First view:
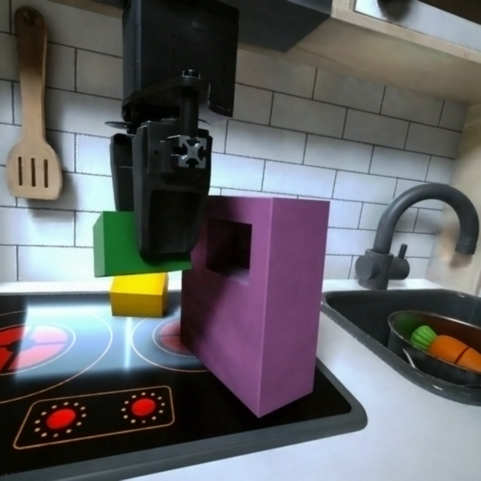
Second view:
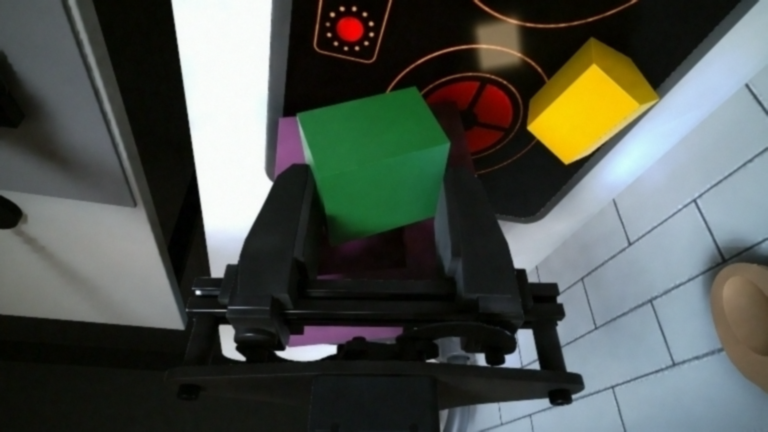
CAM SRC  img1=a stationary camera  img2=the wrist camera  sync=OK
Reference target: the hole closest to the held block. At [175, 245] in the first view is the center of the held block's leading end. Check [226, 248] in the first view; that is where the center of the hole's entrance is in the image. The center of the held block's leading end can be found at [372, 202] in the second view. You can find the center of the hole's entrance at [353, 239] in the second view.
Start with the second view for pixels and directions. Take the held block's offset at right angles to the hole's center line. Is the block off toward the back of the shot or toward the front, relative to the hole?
Toward the front

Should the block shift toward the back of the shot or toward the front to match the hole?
Toward the back
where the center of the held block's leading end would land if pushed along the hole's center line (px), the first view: [217, 244]
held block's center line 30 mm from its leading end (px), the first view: [113, 247]
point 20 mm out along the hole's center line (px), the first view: [192, 250]

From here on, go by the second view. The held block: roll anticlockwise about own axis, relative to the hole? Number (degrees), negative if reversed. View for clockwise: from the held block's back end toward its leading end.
15.3

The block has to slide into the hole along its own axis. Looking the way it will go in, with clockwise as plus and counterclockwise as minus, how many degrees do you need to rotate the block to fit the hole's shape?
+15.3°

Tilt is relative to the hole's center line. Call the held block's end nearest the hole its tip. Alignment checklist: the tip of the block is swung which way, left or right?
left

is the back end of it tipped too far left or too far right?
right

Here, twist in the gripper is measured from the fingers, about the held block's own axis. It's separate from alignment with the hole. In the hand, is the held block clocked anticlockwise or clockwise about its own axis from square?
anticlockwise

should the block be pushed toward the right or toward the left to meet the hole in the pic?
toward the left

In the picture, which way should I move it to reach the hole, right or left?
left
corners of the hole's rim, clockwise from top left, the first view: [207, 217], [252, 224], [248, 286], [205, 268]
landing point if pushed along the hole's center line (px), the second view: [376, 239]
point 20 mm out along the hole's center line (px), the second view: [347, 210]
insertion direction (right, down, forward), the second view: [0.05, 0.57, 0.82]
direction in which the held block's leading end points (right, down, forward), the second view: [-0.02, 0.57, 0.82]
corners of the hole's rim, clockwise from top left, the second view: [301, 213], [401, 203], [409, 266], [299, 277]
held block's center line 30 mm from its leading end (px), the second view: [371, 143]

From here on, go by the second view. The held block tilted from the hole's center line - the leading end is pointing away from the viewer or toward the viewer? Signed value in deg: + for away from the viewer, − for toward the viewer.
0.8

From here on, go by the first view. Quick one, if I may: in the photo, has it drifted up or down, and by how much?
Up, 2.9 mm
